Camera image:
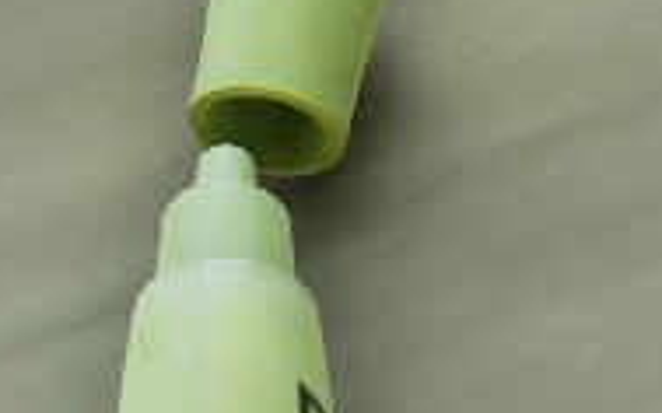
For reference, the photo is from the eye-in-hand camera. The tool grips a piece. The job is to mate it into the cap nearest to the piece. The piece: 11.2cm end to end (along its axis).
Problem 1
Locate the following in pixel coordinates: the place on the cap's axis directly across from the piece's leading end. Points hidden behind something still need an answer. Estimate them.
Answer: [257, 167]

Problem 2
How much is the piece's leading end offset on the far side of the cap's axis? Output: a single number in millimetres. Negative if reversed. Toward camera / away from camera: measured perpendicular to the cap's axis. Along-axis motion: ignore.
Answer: -2.2

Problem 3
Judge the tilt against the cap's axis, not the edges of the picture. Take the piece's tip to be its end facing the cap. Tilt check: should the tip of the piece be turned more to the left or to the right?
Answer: right

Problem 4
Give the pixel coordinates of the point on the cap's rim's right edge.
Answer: [329, 149]

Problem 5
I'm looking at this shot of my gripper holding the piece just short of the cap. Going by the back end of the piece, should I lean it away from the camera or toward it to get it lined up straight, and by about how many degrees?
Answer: Away from the camera, 11°

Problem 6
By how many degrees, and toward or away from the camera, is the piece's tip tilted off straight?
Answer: 11 degrees, away from the camera.

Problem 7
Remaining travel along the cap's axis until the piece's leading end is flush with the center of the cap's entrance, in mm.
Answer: 3.9 mm

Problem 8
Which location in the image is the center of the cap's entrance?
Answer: [265, 133]

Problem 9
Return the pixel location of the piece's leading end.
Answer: [226, 147]

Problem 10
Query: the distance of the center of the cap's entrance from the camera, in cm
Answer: 16.3 cm

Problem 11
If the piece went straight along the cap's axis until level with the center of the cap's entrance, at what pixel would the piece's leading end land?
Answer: [234, 113]

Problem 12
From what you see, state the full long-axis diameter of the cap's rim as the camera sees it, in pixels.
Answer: 131

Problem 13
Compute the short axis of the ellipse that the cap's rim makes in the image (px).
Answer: 68
